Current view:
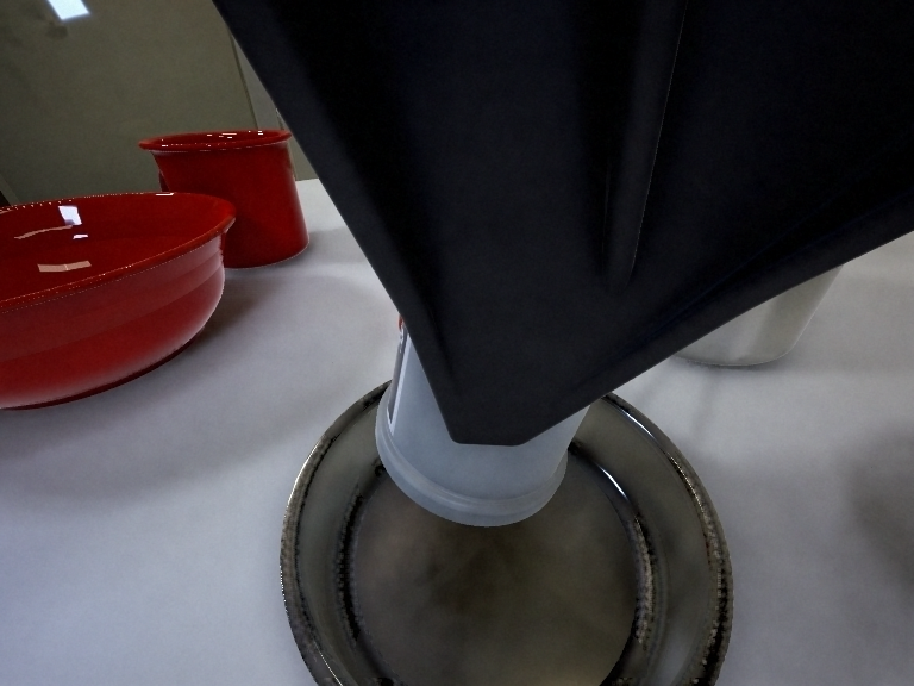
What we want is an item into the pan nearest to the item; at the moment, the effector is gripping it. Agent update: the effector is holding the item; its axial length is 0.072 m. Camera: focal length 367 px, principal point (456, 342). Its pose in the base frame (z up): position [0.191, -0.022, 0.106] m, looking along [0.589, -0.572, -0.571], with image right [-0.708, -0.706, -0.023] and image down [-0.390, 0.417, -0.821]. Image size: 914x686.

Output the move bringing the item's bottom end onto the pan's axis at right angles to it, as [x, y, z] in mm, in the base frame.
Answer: [-9.8, 1.1, 0.0]

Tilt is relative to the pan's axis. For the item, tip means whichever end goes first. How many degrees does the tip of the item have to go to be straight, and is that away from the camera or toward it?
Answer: 2°, toward the camera

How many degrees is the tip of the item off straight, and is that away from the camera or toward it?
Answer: 2°, away from the camera

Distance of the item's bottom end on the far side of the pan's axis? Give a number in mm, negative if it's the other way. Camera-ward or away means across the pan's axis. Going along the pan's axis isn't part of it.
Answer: 7.2

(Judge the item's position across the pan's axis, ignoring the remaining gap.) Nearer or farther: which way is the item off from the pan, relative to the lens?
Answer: Farther

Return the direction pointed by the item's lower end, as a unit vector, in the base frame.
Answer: [0.19, 0.12, -0.98]

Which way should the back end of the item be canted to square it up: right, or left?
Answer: It should be canted left.

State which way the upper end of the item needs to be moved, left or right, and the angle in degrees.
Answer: Left, 12 degrees

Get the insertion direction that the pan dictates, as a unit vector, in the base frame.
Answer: [0.00, 0.00, -1.00]
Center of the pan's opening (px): (495, 478)
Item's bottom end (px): (469, 437)
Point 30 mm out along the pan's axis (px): (500, 386)
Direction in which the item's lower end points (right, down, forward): [-0.19, 0.78, 0.60]
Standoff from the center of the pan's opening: 6.3 mm
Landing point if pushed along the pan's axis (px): (469, 453)
